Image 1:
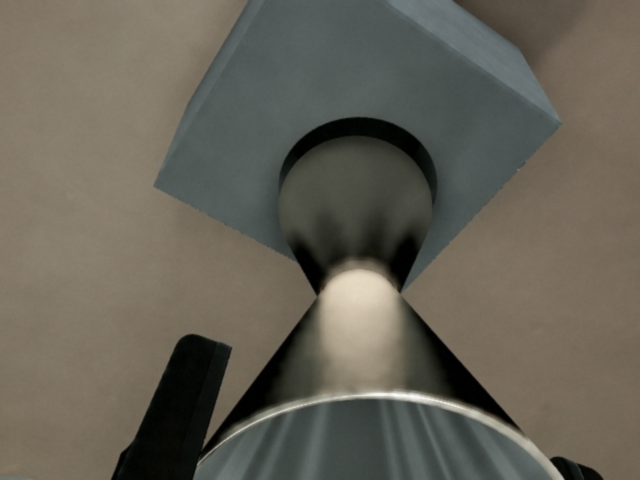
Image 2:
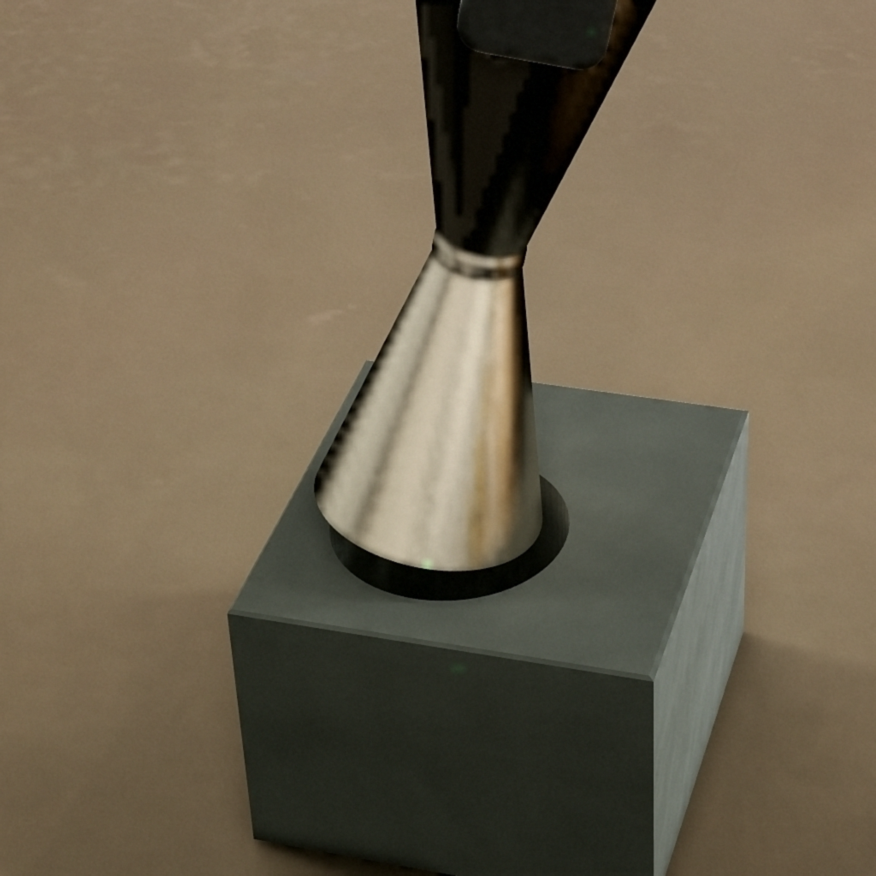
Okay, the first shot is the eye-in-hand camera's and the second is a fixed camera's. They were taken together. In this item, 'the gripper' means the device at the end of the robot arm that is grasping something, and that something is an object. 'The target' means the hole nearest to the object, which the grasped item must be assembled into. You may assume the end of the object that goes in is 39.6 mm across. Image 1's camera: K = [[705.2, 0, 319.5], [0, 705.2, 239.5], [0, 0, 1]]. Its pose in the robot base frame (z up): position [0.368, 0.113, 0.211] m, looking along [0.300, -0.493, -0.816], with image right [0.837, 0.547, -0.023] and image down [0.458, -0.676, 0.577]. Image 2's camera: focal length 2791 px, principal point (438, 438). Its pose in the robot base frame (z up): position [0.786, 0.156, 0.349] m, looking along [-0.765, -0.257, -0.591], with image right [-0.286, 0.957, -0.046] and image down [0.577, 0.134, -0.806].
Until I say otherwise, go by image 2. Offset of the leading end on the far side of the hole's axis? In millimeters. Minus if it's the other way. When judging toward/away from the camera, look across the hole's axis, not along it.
-0.2
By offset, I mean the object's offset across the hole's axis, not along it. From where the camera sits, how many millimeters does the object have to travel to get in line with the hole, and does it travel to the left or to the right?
3.4 mm, to the right
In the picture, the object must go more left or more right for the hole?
More right
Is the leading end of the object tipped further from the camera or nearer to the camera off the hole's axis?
nearer
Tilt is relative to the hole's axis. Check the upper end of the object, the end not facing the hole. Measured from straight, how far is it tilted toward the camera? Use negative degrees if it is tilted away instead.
-3.8°
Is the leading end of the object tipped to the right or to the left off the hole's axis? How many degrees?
left, 12.4 deg
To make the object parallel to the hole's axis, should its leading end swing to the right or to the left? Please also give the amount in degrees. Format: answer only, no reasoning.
right, 12.4 deg
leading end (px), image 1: (354, 210)
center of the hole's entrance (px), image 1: (357, 189)
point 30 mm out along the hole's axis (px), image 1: (360, 258)
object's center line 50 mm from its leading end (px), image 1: (358, 298)
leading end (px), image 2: (428, 504)
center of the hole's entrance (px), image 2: (449, 524)
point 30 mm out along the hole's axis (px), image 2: (441, 381)
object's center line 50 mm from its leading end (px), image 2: (478, 249)
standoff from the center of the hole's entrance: 4.7 mm
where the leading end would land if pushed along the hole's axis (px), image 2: (429, 525)
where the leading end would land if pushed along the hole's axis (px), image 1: (354, 200)
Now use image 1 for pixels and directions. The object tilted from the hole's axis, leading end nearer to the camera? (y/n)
no
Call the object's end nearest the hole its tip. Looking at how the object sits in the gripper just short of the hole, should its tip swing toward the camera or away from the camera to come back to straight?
Its tip should swing 12.9° toward the camera.
